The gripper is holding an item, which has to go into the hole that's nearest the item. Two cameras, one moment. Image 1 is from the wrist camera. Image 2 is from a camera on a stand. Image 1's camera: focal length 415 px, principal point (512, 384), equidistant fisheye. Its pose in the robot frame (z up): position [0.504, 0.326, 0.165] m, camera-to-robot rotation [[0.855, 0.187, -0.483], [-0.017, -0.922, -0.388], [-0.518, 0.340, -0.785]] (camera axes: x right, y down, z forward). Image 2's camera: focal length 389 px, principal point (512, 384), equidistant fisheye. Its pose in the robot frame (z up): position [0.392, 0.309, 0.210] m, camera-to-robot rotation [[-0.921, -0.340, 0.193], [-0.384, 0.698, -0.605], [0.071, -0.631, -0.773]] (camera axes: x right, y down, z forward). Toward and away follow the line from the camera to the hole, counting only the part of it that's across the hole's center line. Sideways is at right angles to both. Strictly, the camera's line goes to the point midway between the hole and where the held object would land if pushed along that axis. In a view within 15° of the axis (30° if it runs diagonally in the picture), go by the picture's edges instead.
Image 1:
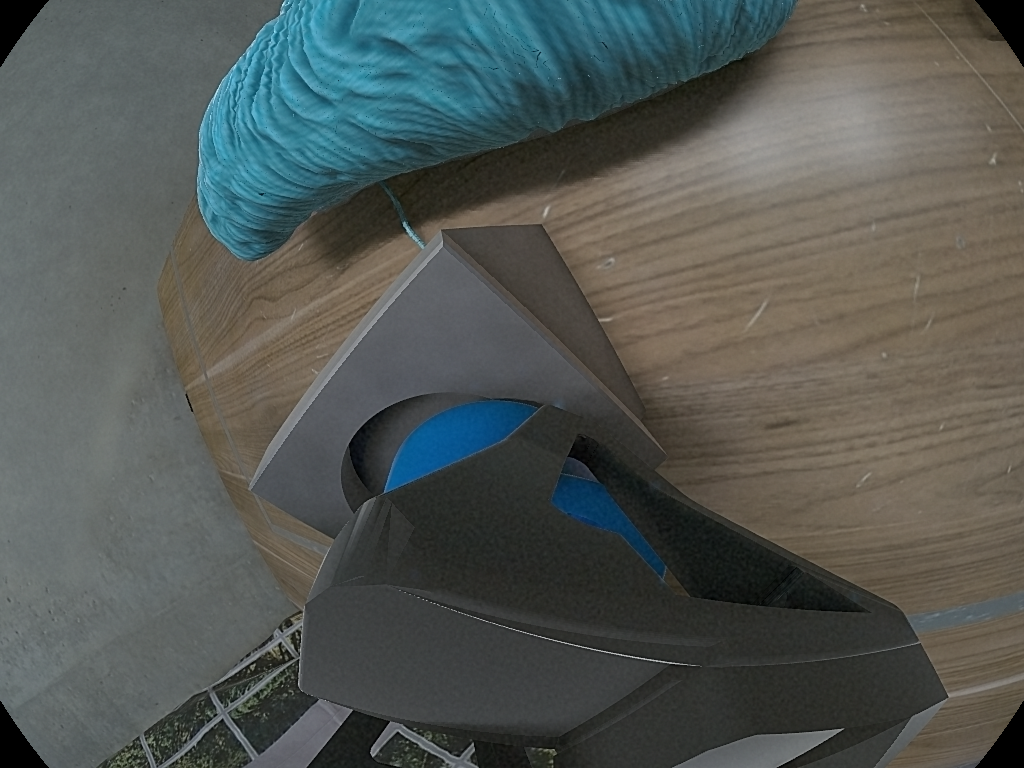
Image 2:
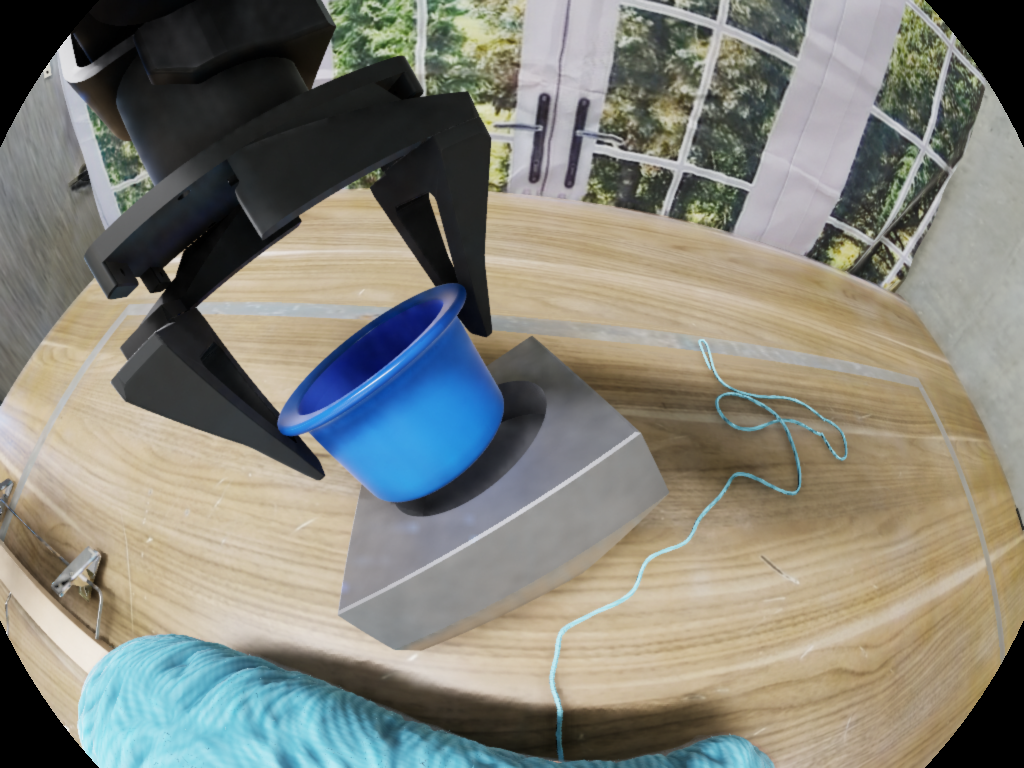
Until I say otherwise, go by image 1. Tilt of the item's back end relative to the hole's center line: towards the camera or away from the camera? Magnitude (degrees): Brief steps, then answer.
If it were straight, the item would be seen about 42° from end-on
It's seen about 40° from end-on
Its back end leans 42 - 40 = 2° towards the camera, so its leading end points away from the camera
Final answer: 2 degrees towards
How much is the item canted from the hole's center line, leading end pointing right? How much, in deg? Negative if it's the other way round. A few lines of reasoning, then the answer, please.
Leading end at (492, 485)
10 mm back along its center line: (493, 506)
If it were straight, that would be at (496, 507)
The difference has a component of 3.0 px left
At about 3.3 px/mm, that's 3.0 / 3.3 = 0.9 mm
Its back end leans asin(0.9 / 10) = 5° that way, so its leading end points right
Final answer: 5
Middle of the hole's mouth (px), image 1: (447, 486)
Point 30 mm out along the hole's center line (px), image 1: (454, 557)
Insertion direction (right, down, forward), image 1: [-0.18, -0.46, 0.87]
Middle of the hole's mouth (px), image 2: (464, 441)
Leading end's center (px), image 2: (434, 439)
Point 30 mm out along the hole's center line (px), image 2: (414, 380)
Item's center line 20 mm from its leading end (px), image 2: (405, 402)
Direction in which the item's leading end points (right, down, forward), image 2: [0.46, 0.75, 0.47]
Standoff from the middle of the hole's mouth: 3.4 mm
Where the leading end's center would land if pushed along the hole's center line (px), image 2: (439, 445)
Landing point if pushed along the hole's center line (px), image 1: (490, 479)
